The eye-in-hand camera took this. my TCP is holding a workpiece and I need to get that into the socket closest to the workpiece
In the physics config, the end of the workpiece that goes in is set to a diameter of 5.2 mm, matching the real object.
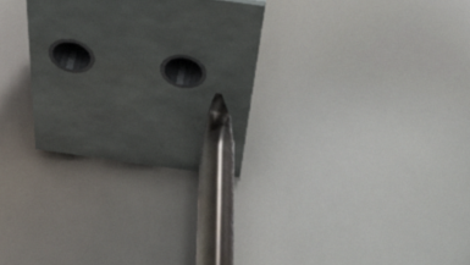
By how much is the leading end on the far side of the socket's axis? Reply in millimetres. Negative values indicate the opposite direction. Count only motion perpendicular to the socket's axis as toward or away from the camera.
0.9
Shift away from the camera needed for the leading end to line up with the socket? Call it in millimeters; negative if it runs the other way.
-0.9
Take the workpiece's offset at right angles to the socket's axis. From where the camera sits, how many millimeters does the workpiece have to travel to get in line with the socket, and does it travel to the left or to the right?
6.2 mm, to the left
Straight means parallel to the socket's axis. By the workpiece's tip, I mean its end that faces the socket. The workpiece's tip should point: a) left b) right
b
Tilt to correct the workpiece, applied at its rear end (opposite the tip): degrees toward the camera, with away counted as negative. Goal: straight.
-5°
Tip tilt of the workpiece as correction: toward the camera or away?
As correction, the tip should be tilted 5° toward the camera.
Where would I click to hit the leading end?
(218, 95)
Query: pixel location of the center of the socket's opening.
(183, 71)
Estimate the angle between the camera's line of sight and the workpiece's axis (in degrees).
42°
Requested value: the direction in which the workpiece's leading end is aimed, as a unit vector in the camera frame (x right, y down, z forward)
[0.01, -0.69, 0.73]
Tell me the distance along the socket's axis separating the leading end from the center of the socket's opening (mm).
3.0 mm
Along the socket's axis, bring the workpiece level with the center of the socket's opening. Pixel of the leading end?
(220, 82)
